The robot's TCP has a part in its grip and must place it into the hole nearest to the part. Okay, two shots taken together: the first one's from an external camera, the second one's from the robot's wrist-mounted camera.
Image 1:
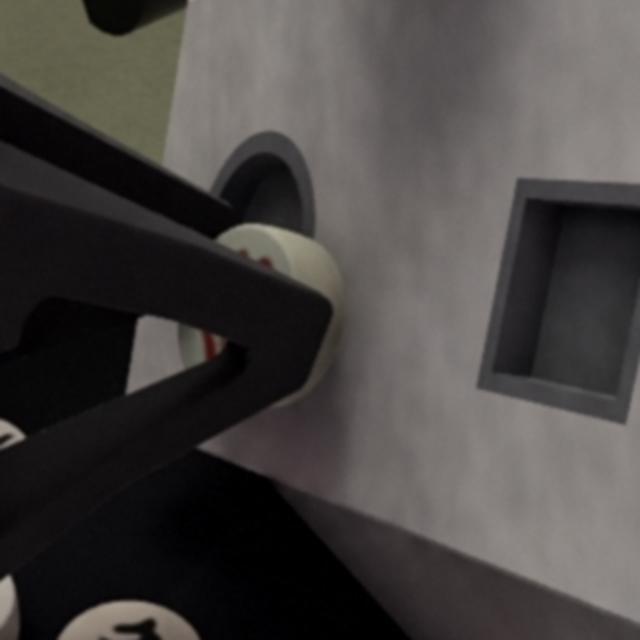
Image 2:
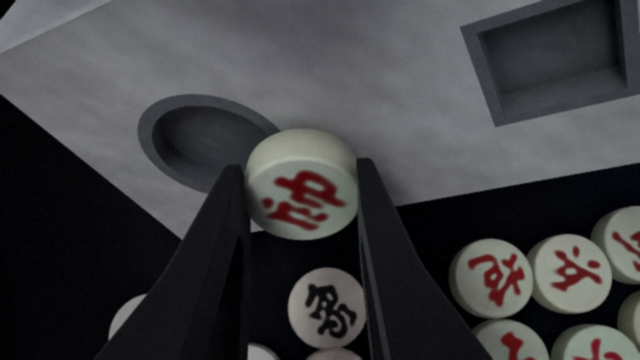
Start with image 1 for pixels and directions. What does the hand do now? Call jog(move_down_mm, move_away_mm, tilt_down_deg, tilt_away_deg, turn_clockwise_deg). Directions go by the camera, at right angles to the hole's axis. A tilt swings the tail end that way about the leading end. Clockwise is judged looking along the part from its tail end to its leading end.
jog(-10.8, 18.6, 5, 11, 0)
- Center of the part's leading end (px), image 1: [283, 322]
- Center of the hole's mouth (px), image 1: [250, 248]
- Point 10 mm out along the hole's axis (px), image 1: [196, 240]
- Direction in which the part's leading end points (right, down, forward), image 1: [0.82, 0.12, 0.57]
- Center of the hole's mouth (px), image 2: [216, 152]
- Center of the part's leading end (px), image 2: [302, 171]
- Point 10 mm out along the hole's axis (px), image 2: [205, 185]
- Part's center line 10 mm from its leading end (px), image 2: [302, 201]
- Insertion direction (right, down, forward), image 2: [0.12, -0.79, 0.60]
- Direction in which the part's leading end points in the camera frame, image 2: [-0.01, -0.68, 0.73]
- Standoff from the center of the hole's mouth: 2.9 mm
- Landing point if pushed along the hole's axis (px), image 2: [304, 162]
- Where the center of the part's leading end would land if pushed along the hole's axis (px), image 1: [299, 324]
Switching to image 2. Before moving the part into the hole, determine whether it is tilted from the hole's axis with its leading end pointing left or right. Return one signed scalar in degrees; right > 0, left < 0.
-5
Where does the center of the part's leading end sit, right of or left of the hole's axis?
Right
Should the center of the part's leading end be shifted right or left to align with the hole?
Left
